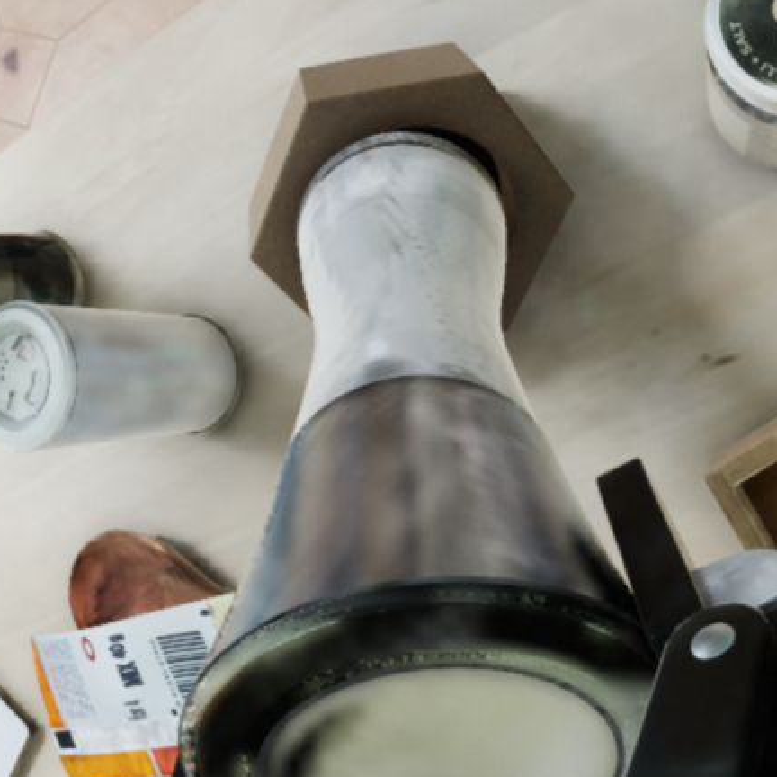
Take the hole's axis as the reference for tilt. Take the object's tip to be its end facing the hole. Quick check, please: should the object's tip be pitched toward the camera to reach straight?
Yes
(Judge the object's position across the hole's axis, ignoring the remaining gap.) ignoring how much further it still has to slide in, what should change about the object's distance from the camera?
make it farther
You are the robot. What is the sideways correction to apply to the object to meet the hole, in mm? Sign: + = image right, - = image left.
+4.8 mm
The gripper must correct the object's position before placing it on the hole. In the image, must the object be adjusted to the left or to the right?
To the right
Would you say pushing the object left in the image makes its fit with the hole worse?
Yes
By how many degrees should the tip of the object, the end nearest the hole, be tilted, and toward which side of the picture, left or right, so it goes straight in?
6° to the left
